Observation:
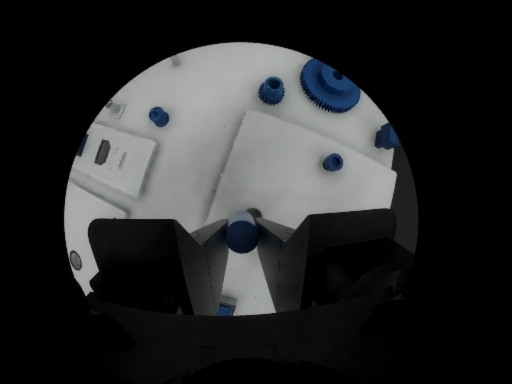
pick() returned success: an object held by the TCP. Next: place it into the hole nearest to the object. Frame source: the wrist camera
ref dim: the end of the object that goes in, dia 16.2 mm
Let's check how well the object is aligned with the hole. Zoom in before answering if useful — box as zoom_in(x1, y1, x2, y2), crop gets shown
zoom_in(180, 190, 280, 290)
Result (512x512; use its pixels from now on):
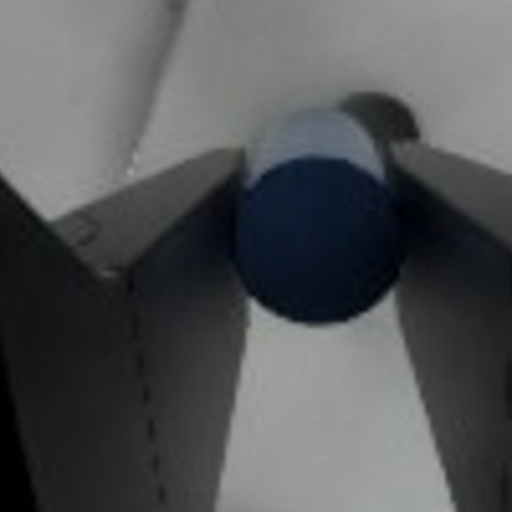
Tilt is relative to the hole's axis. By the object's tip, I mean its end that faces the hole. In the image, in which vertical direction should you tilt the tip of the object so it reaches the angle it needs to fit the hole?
Down
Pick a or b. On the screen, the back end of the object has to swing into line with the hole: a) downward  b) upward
b
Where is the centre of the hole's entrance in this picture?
(370, 151)
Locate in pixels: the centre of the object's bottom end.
(318, 164)
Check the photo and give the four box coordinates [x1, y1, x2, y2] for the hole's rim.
[312, 93, 429, 209]
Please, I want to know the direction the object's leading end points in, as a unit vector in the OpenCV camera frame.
[-0.07, 0.01, 1.00]
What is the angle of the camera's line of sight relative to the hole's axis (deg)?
6
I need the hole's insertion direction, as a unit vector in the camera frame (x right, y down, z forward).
[-0.06, 0.04, 1.00]
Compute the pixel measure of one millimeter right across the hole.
7.0
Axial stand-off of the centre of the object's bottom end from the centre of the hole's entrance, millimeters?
Hard to tell when looking along the axis: about 0 to 12 mm. A side view would settle it.
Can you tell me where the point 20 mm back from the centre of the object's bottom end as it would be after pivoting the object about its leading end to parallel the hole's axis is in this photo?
(317, 182)
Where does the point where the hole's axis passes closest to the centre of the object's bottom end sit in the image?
(371, 153)
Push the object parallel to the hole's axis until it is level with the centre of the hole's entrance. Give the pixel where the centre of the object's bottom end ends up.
(318, 161)
